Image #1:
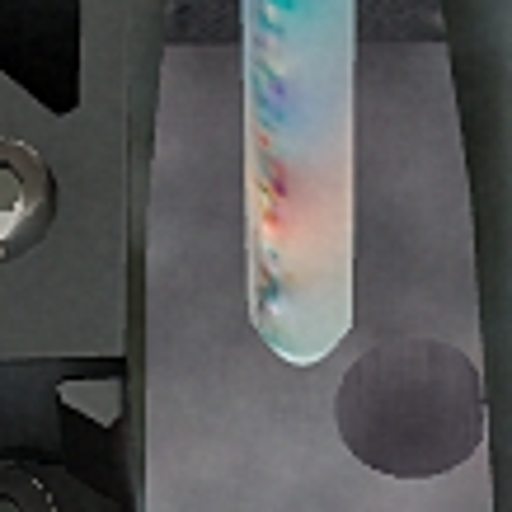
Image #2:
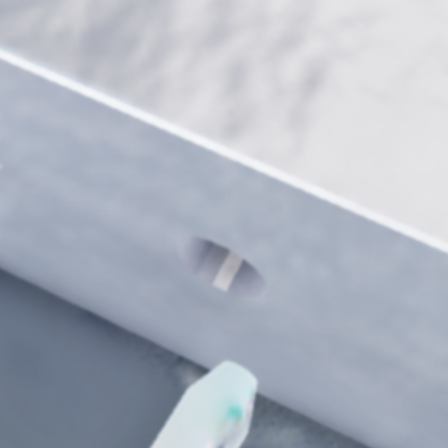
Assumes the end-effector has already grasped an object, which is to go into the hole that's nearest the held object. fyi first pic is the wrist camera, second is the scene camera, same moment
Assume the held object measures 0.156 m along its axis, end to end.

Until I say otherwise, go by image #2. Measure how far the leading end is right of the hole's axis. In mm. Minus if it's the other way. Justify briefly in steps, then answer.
Leading end at [239, 373], hole at [218, 266]
Gap along the axis ≈ 9.8 mm
Pushed straight in, it lands at [280, 293]
Its miss has a component of 67.1 px right
Scale that way ≈ 9.69 px/mm
Offset = 67.1 / 9.69 = 6.9 mm
Answer: 6.9

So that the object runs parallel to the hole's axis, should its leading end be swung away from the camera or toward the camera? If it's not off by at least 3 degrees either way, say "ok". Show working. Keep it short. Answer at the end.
If it were straight, the object would be seen about 71° from end-on
It's seen about 69° from end-on
Its rear end leans 71 - 69 = 2° toward the camera, so its leading end points away from the camera
Answer: ok

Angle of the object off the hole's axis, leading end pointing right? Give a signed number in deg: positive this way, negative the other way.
4

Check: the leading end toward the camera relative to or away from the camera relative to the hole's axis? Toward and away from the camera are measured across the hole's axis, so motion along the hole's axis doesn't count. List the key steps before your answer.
Image #2: leading end at [239, 373], hole at [218, 266]
Image #1: leading end at [303, 337], hole at [413, 407]
Let g be the gap along the axis, d the offset away from image #2's camera, and s the offset to the right in image #2
s ≈ 6.9 mm
In image #2 it looks 8.4 mm out along the axis: 0.93 g + 0.38 d - 0.01 s = 8.4
In image #1 it looks 5.1 mm out along the axis: 0.5 g + 0.83 d + 0.22 s = 5.1
Solving: g = 9.7 mm, d = -1.6 mm
Answer: Toward
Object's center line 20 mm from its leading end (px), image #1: [302, 179]
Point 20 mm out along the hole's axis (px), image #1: [400, 246]
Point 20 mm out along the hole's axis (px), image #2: [130, 431]
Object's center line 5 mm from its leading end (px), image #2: [215, 413]
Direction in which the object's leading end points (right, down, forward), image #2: [0.53, -0.71, 0.46]
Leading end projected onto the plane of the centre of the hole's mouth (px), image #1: [312, 413]
